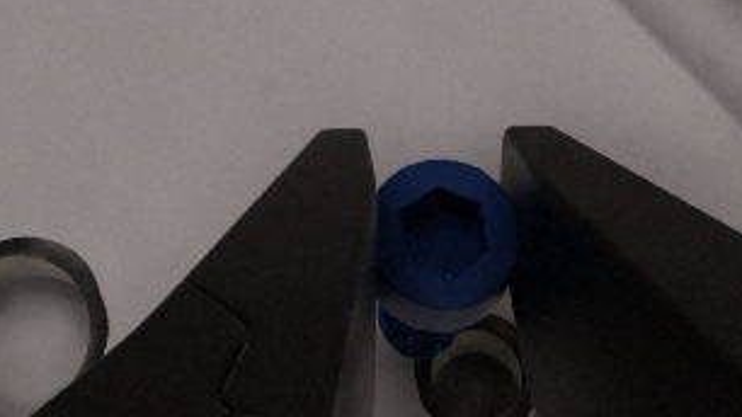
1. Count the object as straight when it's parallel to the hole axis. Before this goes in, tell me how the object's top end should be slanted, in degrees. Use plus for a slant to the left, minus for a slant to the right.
+6.5°

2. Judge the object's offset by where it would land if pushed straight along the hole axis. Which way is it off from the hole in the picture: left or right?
Left

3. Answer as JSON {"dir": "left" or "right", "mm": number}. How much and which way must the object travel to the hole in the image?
{"dir": "right", "mm": 5.4}

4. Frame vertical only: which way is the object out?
Toward the top

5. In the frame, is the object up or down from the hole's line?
It's up from the line in the frame.

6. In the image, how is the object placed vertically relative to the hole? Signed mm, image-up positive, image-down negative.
+5.2 mm
